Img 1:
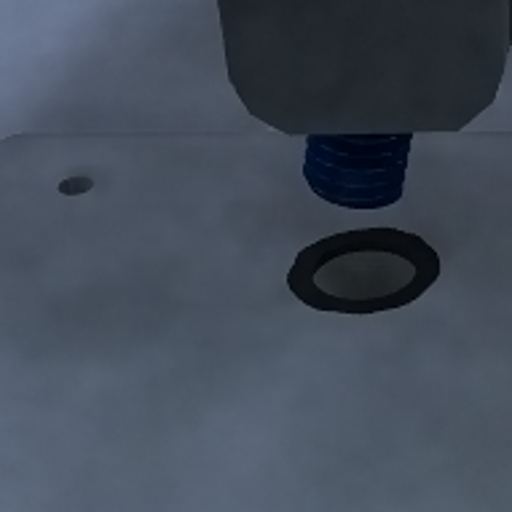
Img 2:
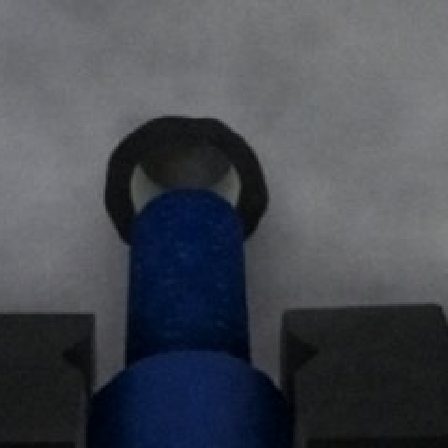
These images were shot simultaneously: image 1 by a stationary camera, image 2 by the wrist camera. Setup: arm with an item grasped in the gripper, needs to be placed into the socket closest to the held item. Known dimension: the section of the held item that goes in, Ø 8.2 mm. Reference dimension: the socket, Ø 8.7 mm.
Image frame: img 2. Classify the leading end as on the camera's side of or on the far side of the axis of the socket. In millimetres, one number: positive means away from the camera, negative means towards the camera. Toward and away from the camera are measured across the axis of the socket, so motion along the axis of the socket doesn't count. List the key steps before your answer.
Img 2: leading end at (186, 229), socket at (185, 191)
Img 1: leading end at (352, 182), socket at (364, 269)
Let g be the gap along the axis, d the offset away from img 2's camera, and s the offset to the right in img 2
s ≈ 0.2 mm
In img 2 it looks 2.8 mm out along the axis: 0.4 g + 0.92 d = 2.8
In img 1 it looks 7.0 mm out along the axis: 0.84 g - 0.12 d + 0.52 s = 7.0
Solving: g = 8.1 mm, d = -0.5 mm
Final answer: -0.5
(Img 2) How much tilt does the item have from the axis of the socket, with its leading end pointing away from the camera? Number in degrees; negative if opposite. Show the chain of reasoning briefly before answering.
If it were straight, the item would be seen about 25° from end-on
It's seen about 36° from end-on
Its tail end leans 36 - 25 = 11° away from the camera, so its leading end points towards the camera
Final answer: -11
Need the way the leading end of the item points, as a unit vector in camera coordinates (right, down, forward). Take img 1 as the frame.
[-0.09, 0.71, 0.70]
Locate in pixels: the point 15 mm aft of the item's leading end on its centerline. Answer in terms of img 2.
(188, 373)
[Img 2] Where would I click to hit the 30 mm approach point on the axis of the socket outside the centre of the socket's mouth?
(181, 401)
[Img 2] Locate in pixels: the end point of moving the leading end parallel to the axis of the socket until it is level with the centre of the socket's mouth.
(187, 185)
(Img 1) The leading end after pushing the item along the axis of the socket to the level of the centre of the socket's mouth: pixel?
(358, 268)
